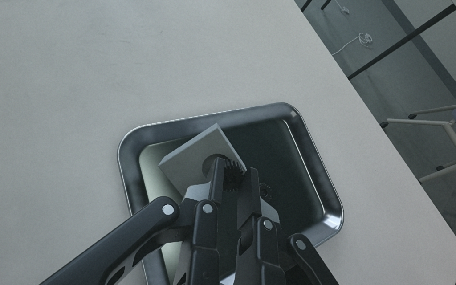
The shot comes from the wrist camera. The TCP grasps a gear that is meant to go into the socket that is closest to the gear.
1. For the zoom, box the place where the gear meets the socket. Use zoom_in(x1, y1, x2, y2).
zoom_in(200, 120, 300, 220)
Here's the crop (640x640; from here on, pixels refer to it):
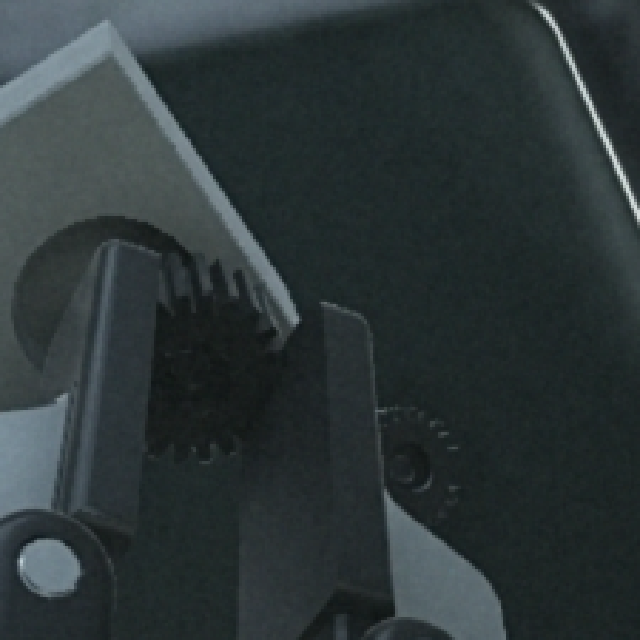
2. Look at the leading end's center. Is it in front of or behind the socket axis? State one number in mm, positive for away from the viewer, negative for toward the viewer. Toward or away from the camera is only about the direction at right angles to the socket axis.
3.1
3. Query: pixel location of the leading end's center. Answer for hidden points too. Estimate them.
(184, 334)
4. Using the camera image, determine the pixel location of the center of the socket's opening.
(109, 309)
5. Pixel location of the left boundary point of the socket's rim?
(12, 321)
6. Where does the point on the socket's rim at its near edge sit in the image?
(98, 217)
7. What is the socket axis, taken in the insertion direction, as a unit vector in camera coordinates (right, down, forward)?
[-0.07, -0.26, 0.96]
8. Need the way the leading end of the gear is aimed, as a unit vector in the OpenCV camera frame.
[-0.08, -0.30, 0.95]
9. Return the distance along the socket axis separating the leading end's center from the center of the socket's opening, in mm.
2.9 mm
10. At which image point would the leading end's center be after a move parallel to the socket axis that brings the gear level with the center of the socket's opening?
(182, 324)
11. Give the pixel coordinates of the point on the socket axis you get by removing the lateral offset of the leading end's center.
(110, 319)
